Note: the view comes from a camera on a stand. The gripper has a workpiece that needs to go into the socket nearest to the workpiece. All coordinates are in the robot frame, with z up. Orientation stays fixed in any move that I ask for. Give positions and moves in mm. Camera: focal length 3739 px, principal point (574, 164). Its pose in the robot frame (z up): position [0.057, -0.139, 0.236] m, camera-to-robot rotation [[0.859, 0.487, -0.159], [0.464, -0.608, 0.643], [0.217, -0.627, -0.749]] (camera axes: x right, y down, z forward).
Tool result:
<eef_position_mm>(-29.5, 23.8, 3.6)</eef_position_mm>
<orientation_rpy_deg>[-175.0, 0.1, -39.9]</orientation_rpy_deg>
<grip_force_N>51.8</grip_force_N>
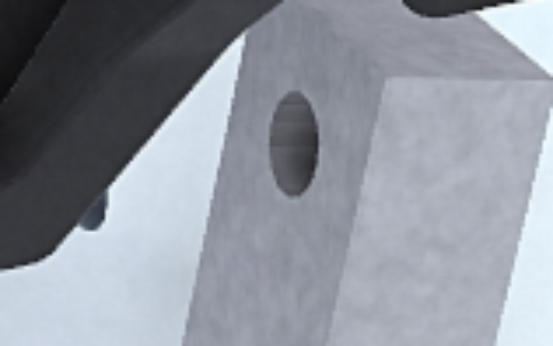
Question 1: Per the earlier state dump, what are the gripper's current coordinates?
(-29.5, 23.8, 3.6)

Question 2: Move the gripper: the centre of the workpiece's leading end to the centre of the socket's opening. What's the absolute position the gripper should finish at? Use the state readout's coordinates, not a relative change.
(-18.8, 37.2, 4.1)

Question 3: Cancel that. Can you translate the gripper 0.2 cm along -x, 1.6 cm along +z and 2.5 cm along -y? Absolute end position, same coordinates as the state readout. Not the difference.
(-31.5, -1.2, 19.6)
